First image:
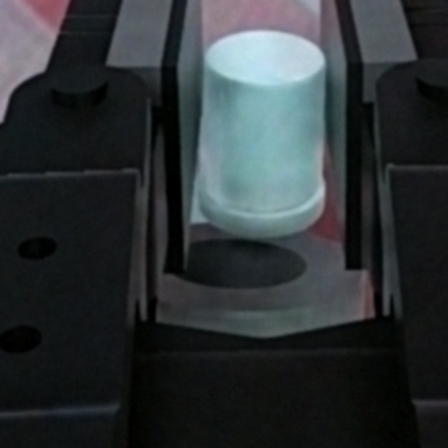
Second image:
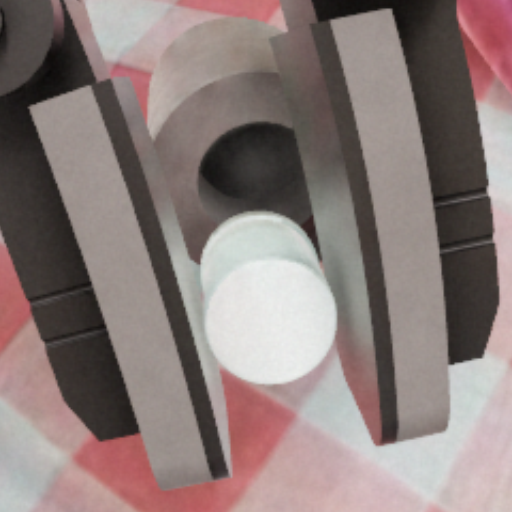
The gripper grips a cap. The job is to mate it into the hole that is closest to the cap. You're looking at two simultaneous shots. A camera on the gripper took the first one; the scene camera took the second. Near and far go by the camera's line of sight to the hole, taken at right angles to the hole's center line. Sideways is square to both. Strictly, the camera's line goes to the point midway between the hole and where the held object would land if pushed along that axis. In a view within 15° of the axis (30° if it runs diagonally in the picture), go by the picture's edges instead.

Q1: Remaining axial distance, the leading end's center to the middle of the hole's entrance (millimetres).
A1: 4.0 mm

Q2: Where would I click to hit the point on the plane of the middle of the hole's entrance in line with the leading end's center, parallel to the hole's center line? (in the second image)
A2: (255, 252)

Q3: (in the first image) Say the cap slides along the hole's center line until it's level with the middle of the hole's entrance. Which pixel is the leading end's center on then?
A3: (258, 235)

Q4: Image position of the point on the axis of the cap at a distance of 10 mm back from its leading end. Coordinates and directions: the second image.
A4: (265, 294)

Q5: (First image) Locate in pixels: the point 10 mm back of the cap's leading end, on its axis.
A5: (262, 125)

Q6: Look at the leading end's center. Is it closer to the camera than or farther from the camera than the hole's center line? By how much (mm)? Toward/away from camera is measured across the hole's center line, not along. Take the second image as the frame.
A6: 9.4 mm farther

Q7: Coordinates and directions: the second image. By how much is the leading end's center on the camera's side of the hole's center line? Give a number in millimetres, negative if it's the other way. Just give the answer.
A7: -9.4

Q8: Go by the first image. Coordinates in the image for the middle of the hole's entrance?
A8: (234, 262)

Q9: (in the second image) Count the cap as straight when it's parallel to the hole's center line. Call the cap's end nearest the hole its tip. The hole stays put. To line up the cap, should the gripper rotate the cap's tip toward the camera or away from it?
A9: Rotate the tip 16° toward the camera.

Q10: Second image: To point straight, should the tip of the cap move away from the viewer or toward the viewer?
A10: toward

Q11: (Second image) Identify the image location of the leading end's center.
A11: (259, 268)

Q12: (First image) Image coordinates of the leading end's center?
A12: (260, 202)

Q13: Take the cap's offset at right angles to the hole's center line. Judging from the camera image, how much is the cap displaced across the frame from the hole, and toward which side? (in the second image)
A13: 2.8 mm toward the left

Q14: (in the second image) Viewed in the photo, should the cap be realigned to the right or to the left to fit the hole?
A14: Right

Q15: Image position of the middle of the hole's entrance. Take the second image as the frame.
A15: (261, 183)
